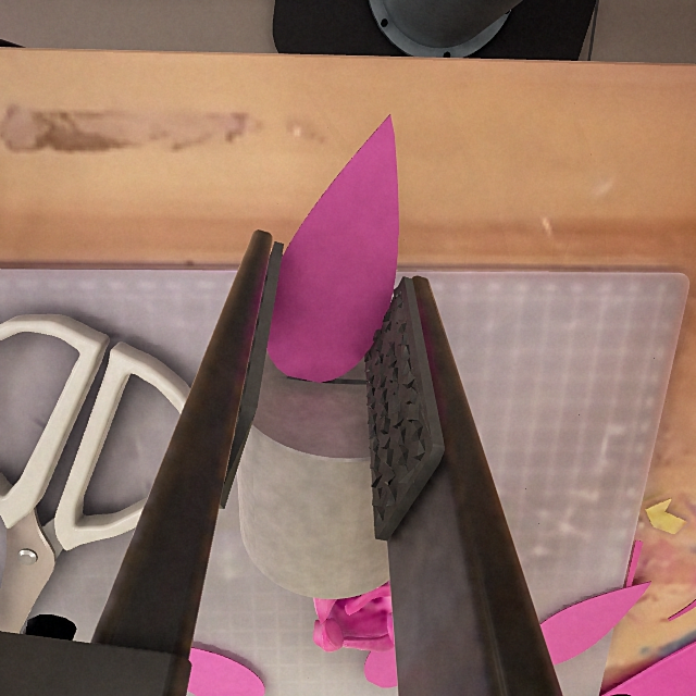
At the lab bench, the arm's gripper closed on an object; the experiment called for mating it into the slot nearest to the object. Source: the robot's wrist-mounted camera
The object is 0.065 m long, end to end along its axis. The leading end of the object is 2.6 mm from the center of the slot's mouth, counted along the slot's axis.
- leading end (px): (303, 378)
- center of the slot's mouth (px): (340, 381)
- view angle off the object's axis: 49 degrees
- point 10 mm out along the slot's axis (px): (343, 349)
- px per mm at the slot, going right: 4.0
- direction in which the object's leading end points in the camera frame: [-0.28, 0.75, 0.60]
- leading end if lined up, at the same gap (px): (341, 373)
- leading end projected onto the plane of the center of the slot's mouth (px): (303, 386)
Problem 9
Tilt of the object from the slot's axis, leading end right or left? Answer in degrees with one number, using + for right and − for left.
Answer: -12
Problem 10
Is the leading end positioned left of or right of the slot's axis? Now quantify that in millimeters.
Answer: left, 9.2 mm
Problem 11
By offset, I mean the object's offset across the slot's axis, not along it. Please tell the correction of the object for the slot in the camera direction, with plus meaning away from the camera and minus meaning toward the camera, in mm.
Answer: +3.1 mm
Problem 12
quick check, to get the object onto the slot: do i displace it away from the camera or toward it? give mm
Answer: away from the camera, 3.1 mm
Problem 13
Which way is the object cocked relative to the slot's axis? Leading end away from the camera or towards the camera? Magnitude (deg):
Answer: away, 3 degrees
